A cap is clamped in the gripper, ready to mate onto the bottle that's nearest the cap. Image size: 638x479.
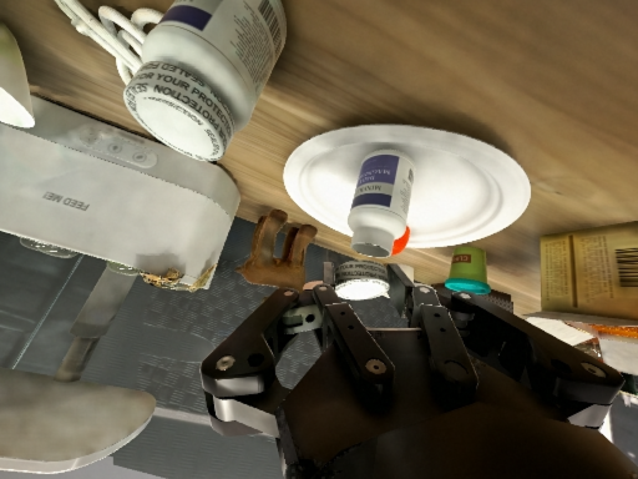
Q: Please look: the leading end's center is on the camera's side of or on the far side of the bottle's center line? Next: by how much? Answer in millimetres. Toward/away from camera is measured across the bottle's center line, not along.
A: Can't tell exactly from this view: somewhere between 14 mm to the camera's side and 1 mm to the camera's side. A closer look or another angle would help.
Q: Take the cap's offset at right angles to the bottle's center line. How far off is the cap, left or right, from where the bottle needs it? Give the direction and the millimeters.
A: 5 mm left
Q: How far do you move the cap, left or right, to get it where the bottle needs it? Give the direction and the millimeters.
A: 5 mm right
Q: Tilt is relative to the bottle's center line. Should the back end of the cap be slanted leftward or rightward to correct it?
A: It should be slanted leftward.
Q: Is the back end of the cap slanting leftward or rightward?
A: It slants rightward.
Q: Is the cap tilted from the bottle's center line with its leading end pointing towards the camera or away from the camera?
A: Away
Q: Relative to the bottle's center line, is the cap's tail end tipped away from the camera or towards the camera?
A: Towards
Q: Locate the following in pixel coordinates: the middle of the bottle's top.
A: [370, 250]
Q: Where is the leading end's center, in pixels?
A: [359, 271]
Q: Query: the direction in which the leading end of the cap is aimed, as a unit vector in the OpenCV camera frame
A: [-0.01, -0.83, 0.56]
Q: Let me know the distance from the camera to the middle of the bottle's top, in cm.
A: 18.2 cm
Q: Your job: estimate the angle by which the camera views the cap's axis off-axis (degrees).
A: 64°
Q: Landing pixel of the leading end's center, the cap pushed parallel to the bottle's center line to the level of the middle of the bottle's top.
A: [364, 248]
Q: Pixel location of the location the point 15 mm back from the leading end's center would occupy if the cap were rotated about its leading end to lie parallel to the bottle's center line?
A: [354, 291]
